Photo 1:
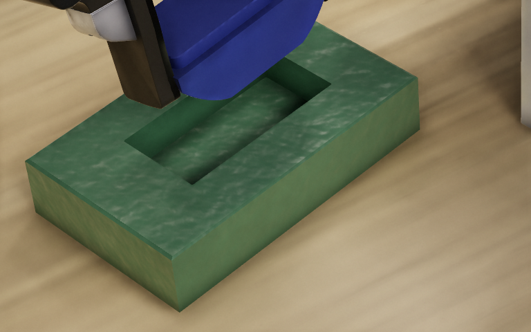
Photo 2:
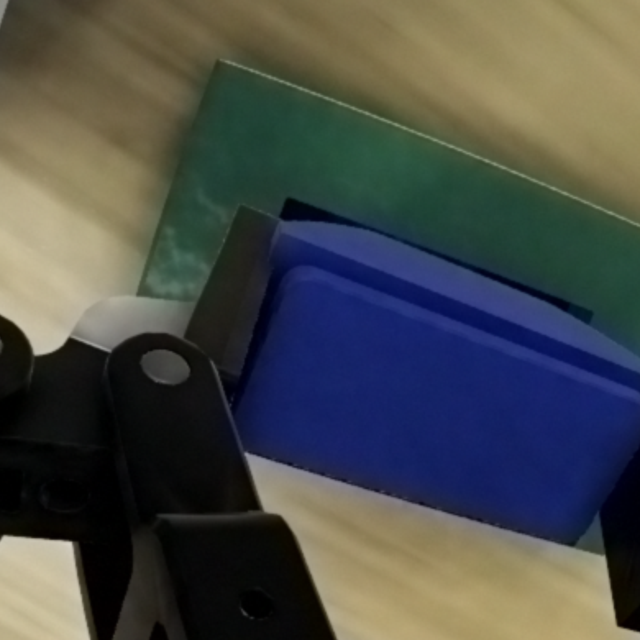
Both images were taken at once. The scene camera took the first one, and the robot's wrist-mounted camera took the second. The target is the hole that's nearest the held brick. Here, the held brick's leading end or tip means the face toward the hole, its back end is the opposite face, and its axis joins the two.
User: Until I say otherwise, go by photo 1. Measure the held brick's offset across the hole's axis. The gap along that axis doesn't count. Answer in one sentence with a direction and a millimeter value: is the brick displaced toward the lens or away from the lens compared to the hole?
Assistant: It is displaced 0.6 mm toward the lens.

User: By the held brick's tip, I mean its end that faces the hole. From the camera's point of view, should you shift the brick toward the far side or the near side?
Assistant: The far side

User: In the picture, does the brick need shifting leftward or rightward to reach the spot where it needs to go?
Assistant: It needs shifting leftward.

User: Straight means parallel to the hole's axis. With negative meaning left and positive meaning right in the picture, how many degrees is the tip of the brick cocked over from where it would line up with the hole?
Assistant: 8°

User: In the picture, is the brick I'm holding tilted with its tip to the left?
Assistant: No

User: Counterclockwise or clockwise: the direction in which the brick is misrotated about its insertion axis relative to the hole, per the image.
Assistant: clockwise

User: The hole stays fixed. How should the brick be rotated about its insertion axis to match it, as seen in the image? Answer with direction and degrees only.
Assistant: counterclockwise 3 degrees

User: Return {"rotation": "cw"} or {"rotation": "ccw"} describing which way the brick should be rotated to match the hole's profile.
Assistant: {"rotation": "ccw"}
